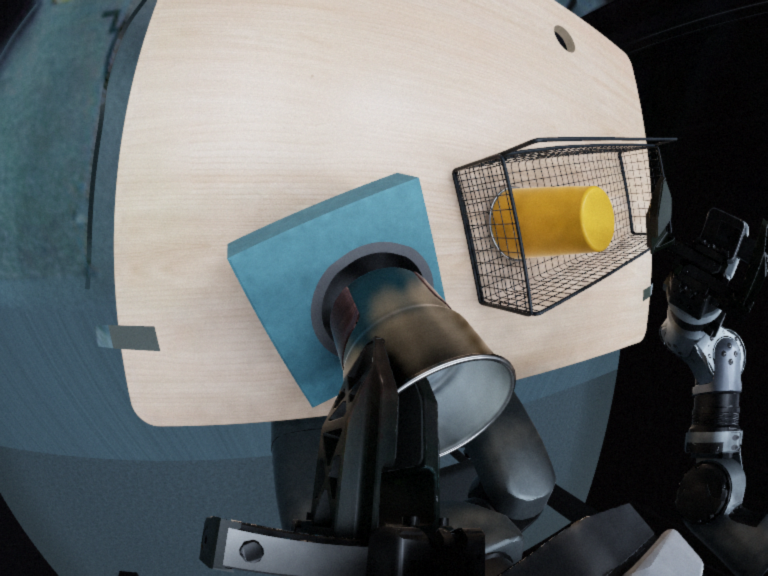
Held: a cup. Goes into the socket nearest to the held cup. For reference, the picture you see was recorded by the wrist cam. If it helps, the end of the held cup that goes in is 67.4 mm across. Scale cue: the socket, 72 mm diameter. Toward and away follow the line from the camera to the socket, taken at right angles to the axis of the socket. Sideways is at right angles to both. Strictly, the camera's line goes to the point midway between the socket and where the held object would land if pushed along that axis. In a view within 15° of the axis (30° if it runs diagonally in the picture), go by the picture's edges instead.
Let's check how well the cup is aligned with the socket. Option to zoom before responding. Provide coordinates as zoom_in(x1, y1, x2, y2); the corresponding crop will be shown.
zoom_in(280, 180, 580, 480)
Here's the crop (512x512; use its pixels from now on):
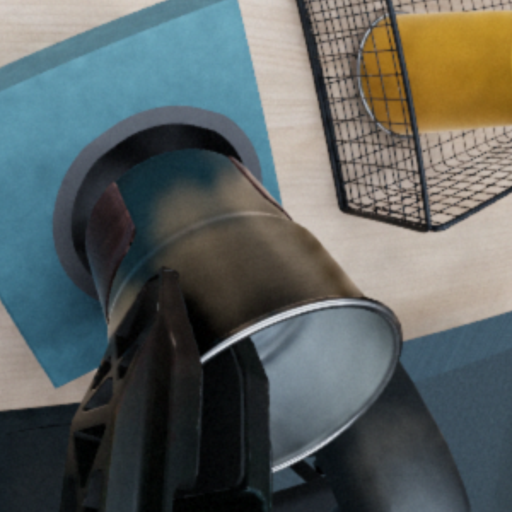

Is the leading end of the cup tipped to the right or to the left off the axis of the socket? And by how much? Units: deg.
9° right

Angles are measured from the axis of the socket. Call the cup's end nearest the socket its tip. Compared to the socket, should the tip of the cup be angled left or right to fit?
Left.

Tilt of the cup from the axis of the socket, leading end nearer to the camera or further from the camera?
Nearer
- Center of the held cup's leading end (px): (174, 225)
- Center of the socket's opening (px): (164, 213)
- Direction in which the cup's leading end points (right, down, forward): [-0.33, -0.52, 0.79]
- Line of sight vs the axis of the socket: 36°
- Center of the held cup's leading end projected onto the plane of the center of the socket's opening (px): (163, 213)
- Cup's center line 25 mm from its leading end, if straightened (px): (205, 259)
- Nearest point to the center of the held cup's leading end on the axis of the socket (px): (175, 225)
